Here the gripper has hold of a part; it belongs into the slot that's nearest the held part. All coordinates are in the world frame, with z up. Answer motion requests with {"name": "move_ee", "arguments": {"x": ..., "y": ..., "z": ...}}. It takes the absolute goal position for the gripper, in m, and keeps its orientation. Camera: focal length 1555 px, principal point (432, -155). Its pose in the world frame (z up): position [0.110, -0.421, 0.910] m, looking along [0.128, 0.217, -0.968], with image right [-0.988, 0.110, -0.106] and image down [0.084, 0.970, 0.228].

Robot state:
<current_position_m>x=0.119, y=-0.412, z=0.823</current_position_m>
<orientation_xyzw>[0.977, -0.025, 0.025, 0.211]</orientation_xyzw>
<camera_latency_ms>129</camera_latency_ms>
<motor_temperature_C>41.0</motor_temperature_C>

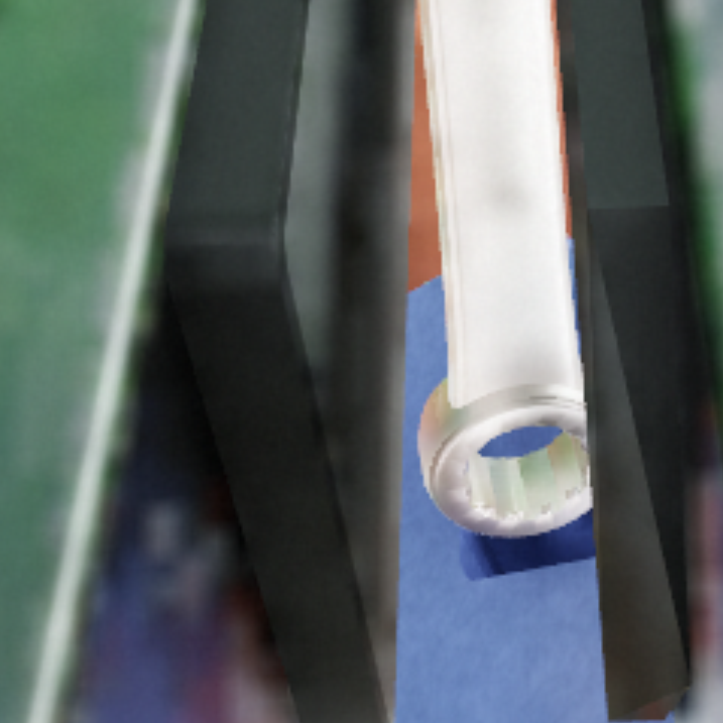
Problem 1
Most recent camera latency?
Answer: 129 ms
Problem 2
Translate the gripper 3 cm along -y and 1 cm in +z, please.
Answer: {"name": "move_ee", "arguments": {"x": 0.119, "y": -0.442, "z": 0.833}}
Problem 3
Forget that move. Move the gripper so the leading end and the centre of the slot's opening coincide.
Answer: {"name": "move_ee", "arguments": {"x": 0.118, "y": -0.405, "z": 0.816}}
